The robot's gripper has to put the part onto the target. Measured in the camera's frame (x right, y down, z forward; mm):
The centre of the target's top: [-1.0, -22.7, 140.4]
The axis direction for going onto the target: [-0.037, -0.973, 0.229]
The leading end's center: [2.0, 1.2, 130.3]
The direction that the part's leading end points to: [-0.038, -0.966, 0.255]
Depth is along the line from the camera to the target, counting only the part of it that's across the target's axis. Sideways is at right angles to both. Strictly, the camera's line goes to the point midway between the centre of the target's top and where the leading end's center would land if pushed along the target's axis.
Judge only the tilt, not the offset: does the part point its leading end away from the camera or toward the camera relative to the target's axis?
away

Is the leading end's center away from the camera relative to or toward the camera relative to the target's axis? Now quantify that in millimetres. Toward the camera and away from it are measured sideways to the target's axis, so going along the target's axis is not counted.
toward, 4.3 mm

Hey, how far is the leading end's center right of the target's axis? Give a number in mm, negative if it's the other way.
2.1
